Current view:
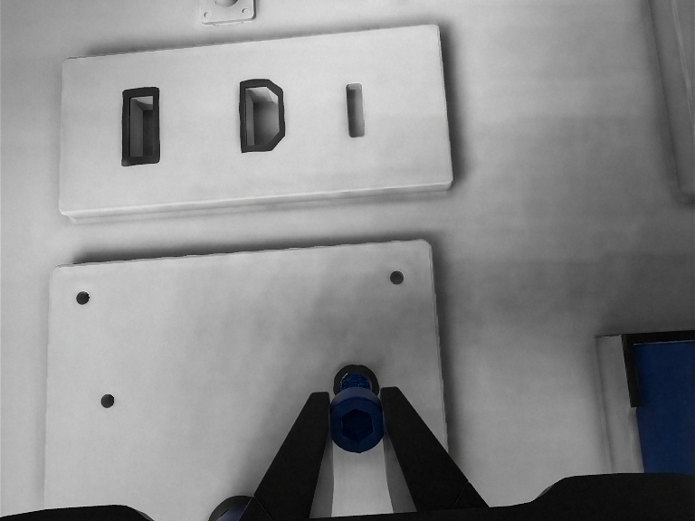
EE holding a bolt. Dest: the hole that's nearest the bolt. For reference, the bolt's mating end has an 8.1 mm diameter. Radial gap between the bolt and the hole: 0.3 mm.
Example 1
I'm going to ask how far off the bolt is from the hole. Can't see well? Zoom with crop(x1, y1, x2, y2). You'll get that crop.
crop(300, 350, 400, 450)
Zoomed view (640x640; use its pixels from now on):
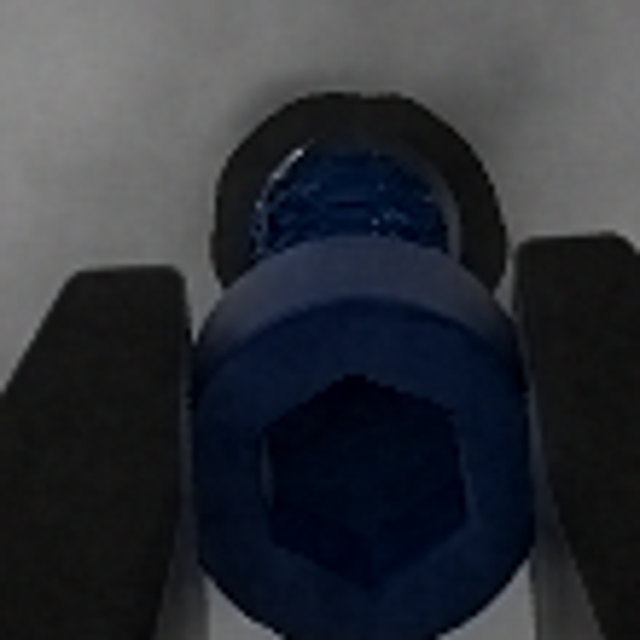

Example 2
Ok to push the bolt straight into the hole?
No. Swing the bolt's back end 4° to the left and 14° toward the top of the picture, pivoting on its leading end. Then slide it straight in.

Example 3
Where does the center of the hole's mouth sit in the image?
(356, 236)

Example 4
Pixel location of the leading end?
(348, 241)

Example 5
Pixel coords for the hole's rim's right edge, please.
(462, 236)

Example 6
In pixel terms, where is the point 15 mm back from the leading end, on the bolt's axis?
(355, 357)

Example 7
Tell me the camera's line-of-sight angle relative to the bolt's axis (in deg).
17°

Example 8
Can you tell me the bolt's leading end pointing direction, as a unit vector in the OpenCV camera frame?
[0.00, -0.08, 1.00]

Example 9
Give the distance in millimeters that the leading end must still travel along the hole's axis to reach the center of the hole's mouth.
Can't tell exactly when looking along the axis: roughly 0 to 12 mm. A side view would help.

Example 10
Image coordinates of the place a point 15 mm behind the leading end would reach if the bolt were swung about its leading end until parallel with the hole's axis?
(324, 260)

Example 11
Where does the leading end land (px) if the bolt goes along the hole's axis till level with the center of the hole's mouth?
(353, 237)

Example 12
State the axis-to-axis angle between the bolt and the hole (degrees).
15°
